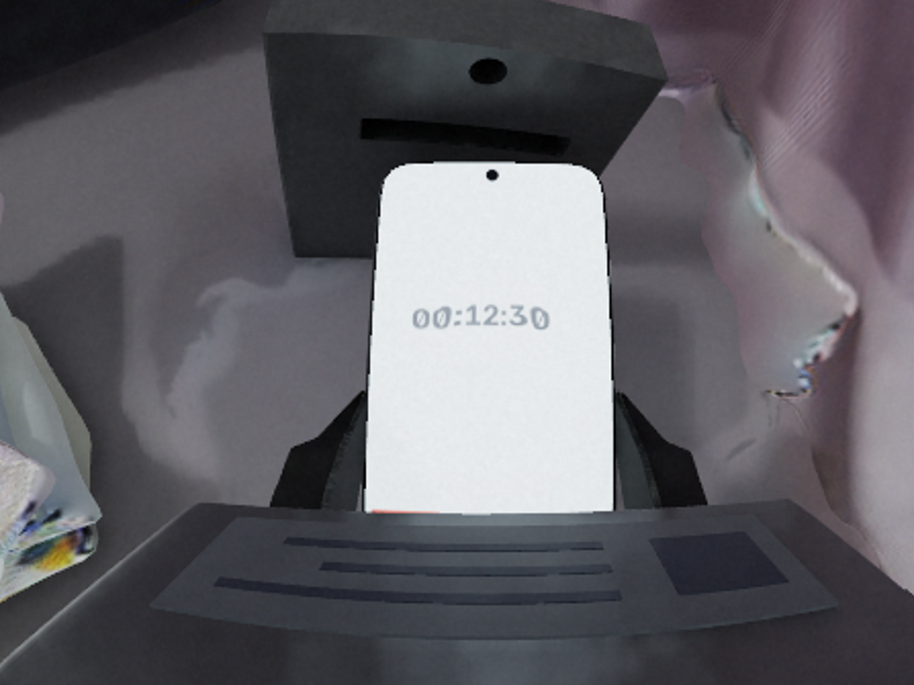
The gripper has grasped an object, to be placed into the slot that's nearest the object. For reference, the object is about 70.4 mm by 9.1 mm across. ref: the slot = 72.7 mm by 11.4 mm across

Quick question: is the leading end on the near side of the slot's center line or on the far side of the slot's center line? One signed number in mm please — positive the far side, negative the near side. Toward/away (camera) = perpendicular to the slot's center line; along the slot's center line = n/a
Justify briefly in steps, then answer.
Leading end at (492, 166), slot at (467, 136)
Gap along the axis ≈ 16.4 mm
Pushed straight in, it lands at (489, 128)
Its miss has a component of 6.5 px to the near side
Scale that way ≈ 1.85 px/mm
Offset = 6.5 / 1.85 = 3.5 mm
Answer: -3.5
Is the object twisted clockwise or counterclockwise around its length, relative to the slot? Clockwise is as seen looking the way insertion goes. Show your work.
Across its leading end, its midline runs from (399, 167) to (584, 168)
Matched to the slot, that would run from (399, 156) to (579, 179)
So it's rolled about 14° counterclockwise
Answer: counterclockwise
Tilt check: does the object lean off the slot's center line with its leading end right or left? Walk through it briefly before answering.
Leading end at (492, 166)
50 mm back along its center line: (491, 316)
If it were straight, that would be at (503, 310)
The difference has a component of 11.8 px left
At about 3.5 px/mm, that's 11.8 / 3.5 = 3.4 mm
Its tail end leans asin(3.4 / 50) = 4° that way, so its leading end points right
Answer: right
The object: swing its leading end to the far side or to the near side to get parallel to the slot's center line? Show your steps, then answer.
Leading end at (492, 166)
50 mm back along its center line: (491, 316)
If it were straight, that would be at (503, 310)
The difference has a component of 5.8 px to the far side
At about 1.27 px/mm, that's 5.8 / 1.27 = 4.6 mm
Its tail end leans asin(4.6 / 50) = 5° that way, so its leading end points to the near side
Answer: far side
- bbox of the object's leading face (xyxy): [399, 159, 584, 174]
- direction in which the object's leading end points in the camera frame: [0.02, -0.98, 0.18]
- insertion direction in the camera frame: [-0.05, -0.96, 0.27]
